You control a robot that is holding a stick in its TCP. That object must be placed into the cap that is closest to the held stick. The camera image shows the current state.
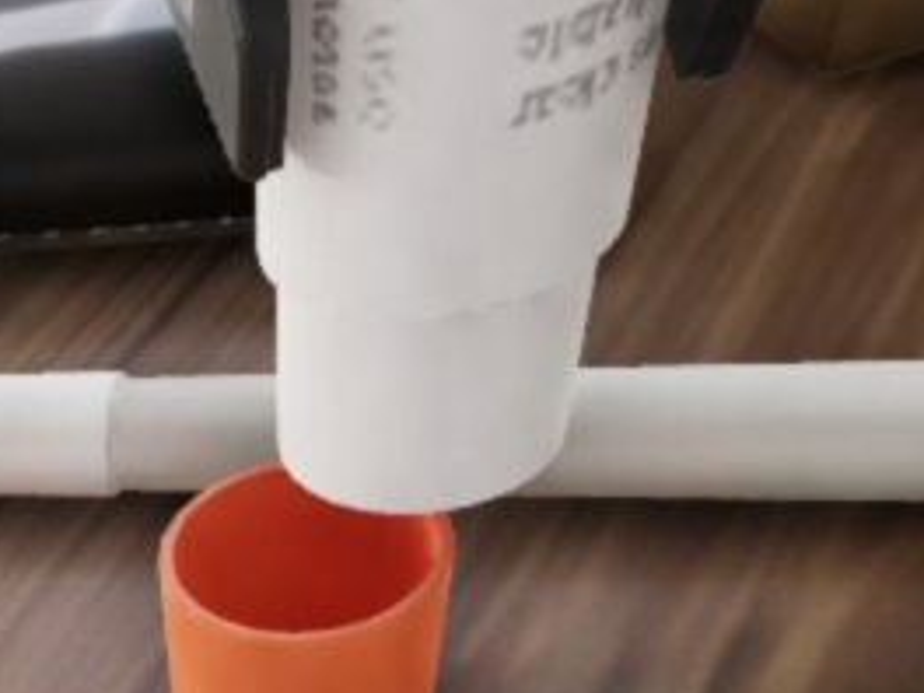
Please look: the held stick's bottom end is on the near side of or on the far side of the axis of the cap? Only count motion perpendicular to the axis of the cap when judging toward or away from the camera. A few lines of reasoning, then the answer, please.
Lower end at [416, 429], cap at [301, 544]
Gap along the axis ≈ 9.2 mm
Pushed straight in, it lands at [409, 510]
Its miss has a component of 31.2 px to the far side
Scale that way ≈ 6.96 px/mm
Offset = 31.2 / 6.96 = 4.5 mm
Answer: far side
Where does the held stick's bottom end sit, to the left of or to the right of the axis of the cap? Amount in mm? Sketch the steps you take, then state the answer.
Lower end at [416, 429], cap at [301, 544]
Gap along the axis ≈ 9.2 mm
Pushed straight in, it lands at [409, 510]
Its miss has a component of 105.9 px right
Scale that way ≈ 11.28 px/mm
Offset = 105.9 / 11.28 = 9.4 mm
Answer: 9.4 mm right
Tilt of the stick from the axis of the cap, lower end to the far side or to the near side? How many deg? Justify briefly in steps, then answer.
Lower end at [416, 429]
30 mm back along its center line: [445, 84]
If it were straight, that would be at [449, 87]
The difference has a component of 4.4 px to the far side
At about 6.57 px/mm, that's 4.4 / 6.57 = 0.7 mm
Its upper end leans asin(0.7 / 30) = 1° that way, so its lower end points to the near side
Answer: 1° to the near side
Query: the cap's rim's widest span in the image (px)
269
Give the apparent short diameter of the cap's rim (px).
166
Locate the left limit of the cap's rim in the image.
[171, 547]
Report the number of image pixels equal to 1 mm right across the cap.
11.1
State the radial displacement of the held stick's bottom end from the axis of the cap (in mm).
10.4
